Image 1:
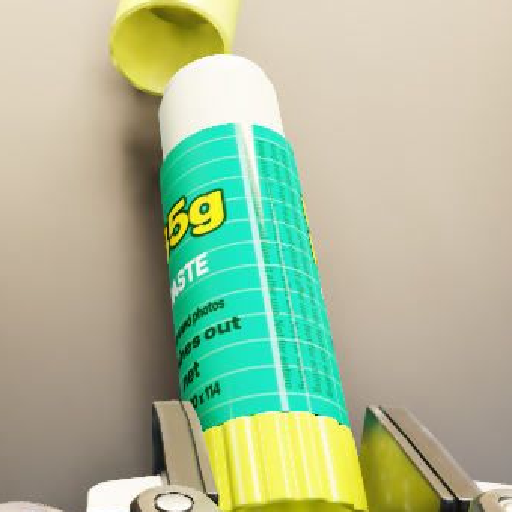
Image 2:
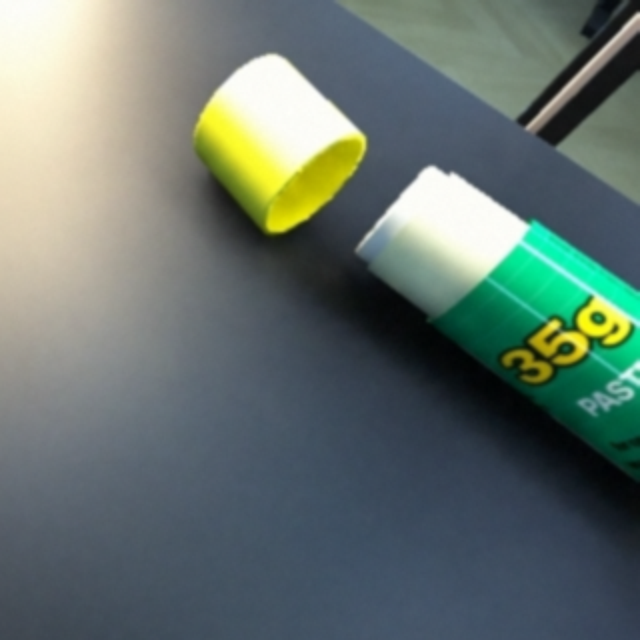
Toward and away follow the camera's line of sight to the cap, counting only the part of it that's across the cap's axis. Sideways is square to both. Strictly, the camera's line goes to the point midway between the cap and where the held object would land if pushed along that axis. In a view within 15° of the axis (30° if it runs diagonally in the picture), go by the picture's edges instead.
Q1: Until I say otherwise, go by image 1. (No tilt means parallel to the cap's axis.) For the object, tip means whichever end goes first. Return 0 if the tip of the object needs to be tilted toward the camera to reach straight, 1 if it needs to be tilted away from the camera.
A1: 0
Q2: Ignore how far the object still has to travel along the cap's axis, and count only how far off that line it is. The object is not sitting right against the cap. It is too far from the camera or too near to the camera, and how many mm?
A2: Too near to the camera, by 2 mm.
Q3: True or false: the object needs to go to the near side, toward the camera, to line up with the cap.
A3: False
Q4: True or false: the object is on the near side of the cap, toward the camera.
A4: True
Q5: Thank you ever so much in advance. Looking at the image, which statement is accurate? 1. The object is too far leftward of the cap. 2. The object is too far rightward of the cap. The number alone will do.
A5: 2
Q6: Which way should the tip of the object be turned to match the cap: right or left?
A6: Right
